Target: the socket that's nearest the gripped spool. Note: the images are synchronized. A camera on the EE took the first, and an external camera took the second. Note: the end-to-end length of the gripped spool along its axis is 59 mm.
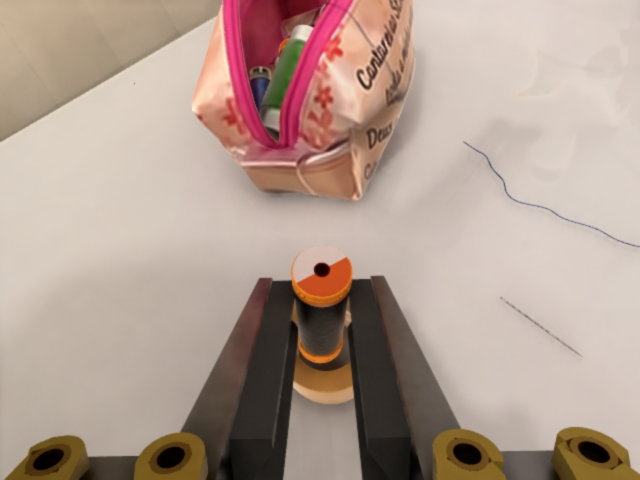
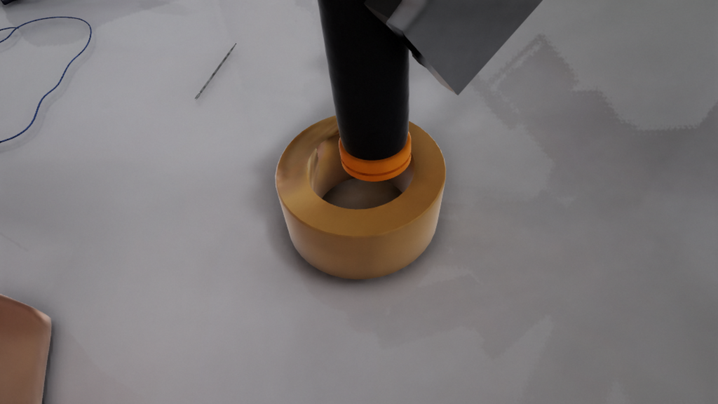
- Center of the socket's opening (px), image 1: (325, 335)
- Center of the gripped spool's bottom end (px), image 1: (320, 341)
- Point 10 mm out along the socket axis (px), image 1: (323, 327)
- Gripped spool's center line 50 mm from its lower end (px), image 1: (321, 283)
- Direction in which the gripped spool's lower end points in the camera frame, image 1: [-0.01, 0.55, 0.84]
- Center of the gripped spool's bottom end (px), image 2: (376, 158)
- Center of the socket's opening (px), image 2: (361, 166)
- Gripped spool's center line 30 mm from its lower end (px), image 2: (367, 46)
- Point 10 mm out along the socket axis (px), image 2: (360, 137)
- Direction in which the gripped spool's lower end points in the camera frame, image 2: [0.09, 0.67, 0.73]
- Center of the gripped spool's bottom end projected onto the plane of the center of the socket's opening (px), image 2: (375, 165)
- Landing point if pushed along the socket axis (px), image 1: (320, 343)
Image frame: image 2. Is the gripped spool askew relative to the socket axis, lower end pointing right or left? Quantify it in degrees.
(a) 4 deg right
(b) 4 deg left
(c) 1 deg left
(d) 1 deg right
a
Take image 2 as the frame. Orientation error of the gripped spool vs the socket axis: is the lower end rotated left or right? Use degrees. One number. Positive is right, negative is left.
+4
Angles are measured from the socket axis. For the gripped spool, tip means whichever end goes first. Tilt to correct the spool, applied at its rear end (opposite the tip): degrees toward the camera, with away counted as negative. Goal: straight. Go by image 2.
4°
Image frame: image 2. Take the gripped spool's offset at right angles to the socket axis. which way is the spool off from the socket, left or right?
right
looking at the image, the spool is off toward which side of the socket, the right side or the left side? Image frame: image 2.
the right side
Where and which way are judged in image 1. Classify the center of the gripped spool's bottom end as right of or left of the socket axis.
Left
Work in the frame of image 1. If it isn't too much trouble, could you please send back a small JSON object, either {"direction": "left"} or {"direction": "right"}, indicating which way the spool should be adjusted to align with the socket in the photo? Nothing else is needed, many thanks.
{"direction": "right"}
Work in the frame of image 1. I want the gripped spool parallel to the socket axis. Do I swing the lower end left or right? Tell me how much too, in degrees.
Right, 5 deg
